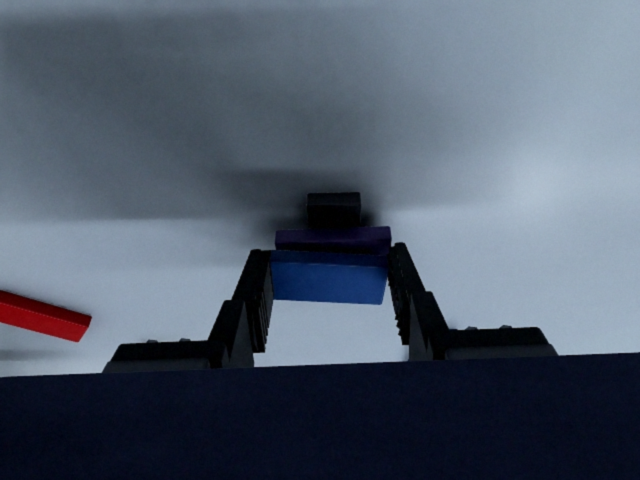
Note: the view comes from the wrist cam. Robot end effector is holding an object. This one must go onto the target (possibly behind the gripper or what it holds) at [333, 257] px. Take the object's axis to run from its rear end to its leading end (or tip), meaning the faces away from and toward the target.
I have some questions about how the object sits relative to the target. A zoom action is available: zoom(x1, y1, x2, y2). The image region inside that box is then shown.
zoom(180, 150, 420, 390)
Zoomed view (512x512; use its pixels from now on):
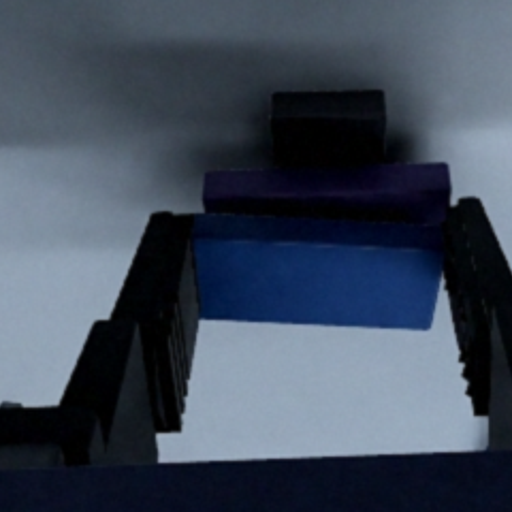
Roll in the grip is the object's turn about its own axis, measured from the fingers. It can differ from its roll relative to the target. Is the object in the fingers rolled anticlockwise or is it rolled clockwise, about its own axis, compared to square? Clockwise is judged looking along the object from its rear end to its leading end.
clockwise
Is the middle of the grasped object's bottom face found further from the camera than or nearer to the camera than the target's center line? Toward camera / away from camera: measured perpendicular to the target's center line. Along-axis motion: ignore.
further
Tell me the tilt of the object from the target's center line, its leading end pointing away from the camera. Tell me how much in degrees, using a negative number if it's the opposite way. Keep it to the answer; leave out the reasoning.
+12.7
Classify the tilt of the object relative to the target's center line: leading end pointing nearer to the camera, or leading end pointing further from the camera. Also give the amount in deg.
12.7° further
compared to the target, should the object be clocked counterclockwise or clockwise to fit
counterclockwise
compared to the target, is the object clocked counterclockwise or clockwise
clockwise
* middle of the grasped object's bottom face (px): (314, 259)
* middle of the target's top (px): (327, 229)
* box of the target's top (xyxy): [199, 188, 454, 265]
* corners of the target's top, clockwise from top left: (199, 197), (454, 188), (447, 258), (212, 265)
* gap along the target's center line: 5.4 mm
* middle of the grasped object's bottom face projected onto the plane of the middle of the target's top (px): (313, 235)
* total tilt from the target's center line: 12.7°
